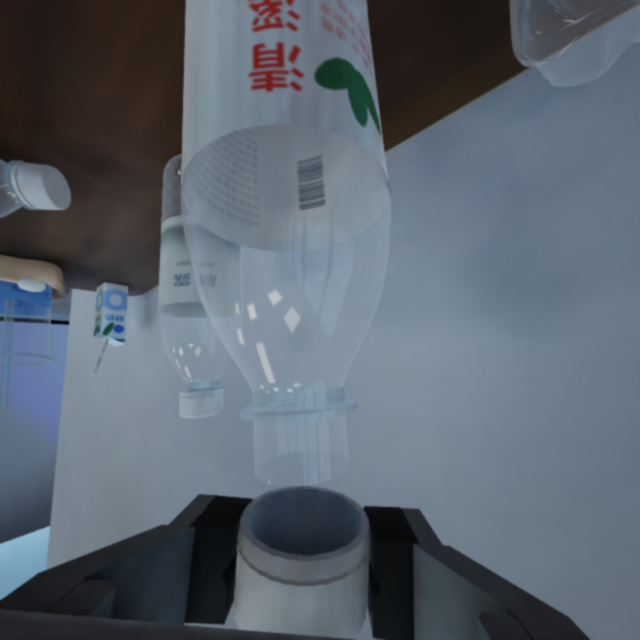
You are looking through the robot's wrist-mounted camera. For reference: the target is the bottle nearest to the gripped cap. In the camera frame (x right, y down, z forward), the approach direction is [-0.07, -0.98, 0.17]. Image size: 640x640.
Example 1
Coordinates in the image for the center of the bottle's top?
[300, 411]
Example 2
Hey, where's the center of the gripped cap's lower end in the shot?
[305, 514]
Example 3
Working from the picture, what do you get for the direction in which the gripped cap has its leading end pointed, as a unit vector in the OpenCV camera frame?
[0.05, -0.99, 0.16]
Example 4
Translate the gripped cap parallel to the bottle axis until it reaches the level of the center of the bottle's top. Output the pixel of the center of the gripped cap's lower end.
[300, 416]
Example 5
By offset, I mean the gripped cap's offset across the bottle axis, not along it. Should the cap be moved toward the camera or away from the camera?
away from the camera
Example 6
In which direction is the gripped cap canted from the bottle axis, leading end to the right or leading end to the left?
right
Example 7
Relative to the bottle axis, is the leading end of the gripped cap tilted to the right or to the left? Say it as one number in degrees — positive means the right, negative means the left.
6.6
